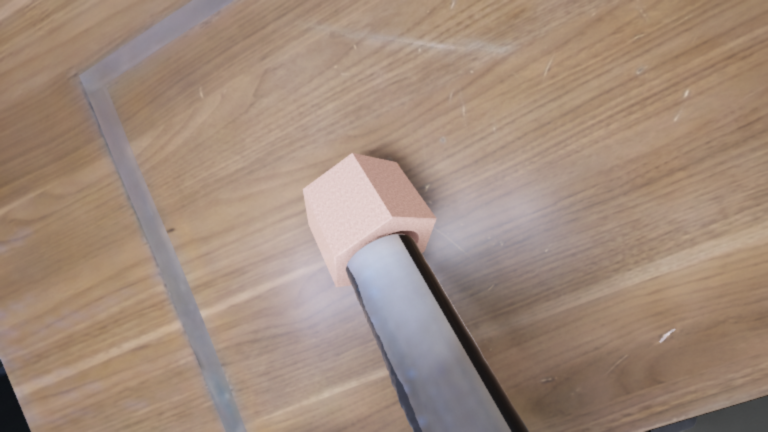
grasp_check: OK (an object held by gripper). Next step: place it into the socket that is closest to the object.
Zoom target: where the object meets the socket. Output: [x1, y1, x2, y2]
[310, 182, 560, 432]
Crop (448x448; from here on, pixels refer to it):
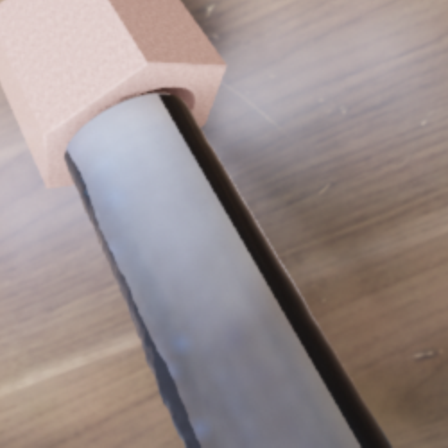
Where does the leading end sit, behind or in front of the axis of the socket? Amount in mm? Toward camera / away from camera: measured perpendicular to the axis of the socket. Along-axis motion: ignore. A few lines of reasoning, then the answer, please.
Leading end at [125, 130], socket at [135, 129]
Gap along the axis ≈ 1.7 mm
Pushed straight in, it lands at [123, 126]
Its miss has a component of 8.4 px toward the viewer
Scale that way ≈ 1.18 px/mm
Offset = 8.4 / 1.18 = 7.1 mm
Answer: in front, 7.1 mm
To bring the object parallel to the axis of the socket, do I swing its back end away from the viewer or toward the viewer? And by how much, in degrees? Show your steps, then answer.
If it were straight, the object would be seen about 65° from end-on
It's seen about 65° from end-on
Its back end leans 65 - 65 = 0°
Answer: 0°
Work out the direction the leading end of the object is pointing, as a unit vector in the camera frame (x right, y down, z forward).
[-0.42, -0.75, 0.51]
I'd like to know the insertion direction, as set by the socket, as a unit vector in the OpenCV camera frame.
[-0.45, -0.74, 0.51]
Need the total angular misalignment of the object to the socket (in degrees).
2°
